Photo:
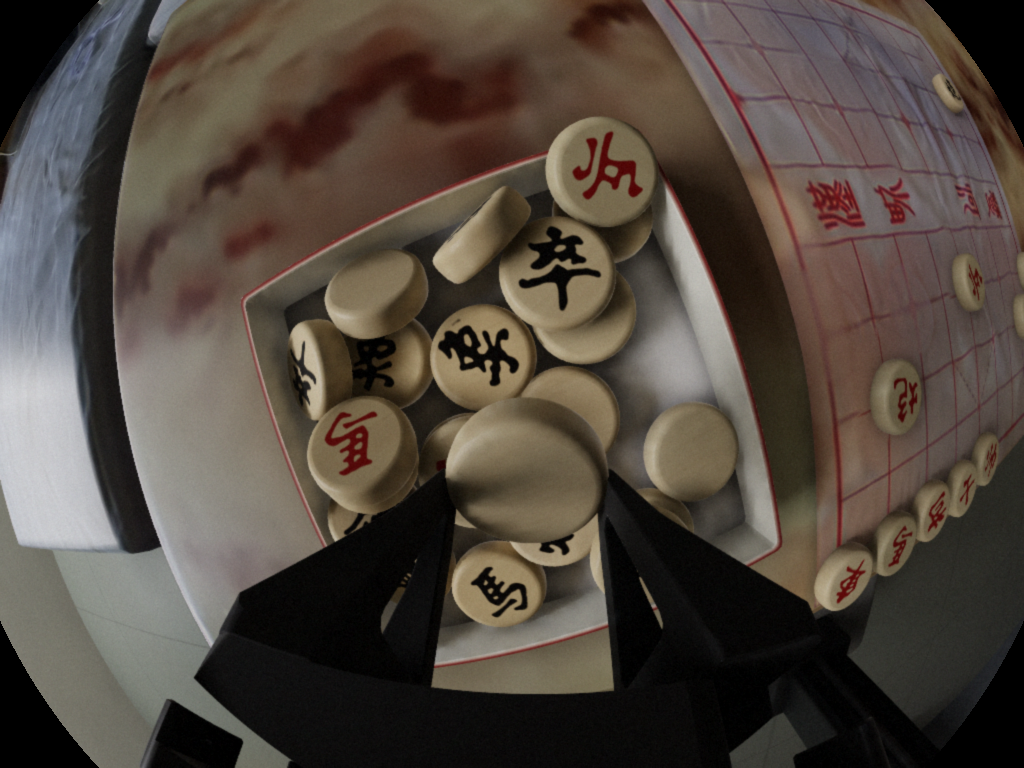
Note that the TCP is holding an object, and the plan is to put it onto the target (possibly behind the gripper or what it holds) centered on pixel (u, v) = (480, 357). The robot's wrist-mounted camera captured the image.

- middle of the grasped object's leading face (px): (528, 459)
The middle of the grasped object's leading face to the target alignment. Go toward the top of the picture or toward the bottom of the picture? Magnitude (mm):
up, 32 mm
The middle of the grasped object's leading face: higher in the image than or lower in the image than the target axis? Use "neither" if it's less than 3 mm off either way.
lower
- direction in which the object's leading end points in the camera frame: [0.09, -0.44, 0.90]
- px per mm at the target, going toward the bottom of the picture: 2.4
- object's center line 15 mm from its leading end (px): (525, 491)
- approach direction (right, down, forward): [0.06, -0.04, 1.00]
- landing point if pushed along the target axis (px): (531, 434)
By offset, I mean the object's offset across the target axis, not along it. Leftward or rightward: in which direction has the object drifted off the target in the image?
Rightward
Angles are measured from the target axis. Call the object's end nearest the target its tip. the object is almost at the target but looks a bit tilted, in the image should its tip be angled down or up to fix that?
its tip should be angled down.
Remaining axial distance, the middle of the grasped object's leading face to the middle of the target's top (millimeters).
Unclear when looking along the axis: about 37 to 54 mm. A look from the side would help.
